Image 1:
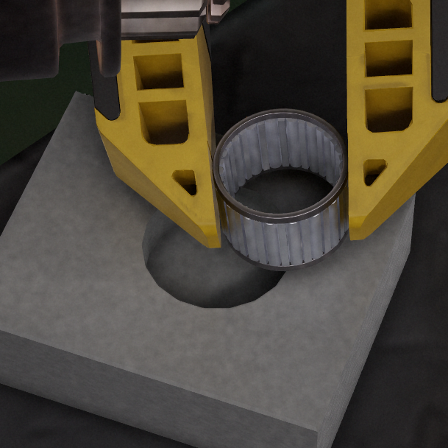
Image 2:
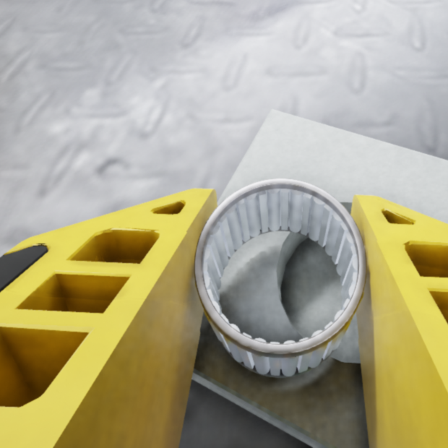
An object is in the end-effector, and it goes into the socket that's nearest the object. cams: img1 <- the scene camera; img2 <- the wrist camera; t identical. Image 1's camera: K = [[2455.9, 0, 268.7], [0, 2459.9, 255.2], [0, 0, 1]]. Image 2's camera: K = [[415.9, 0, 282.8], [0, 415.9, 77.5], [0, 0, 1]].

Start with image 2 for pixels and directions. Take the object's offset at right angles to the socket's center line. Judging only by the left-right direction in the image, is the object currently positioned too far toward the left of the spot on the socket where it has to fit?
Yes
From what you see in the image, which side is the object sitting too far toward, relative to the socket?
The left
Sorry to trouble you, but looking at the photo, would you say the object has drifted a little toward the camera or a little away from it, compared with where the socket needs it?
toward
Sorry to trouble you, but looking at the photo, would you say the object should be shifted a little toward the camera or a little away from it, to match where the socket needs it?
away
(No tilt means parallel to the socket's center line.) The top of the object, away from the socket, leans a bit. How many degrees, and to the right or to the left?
4° to the right
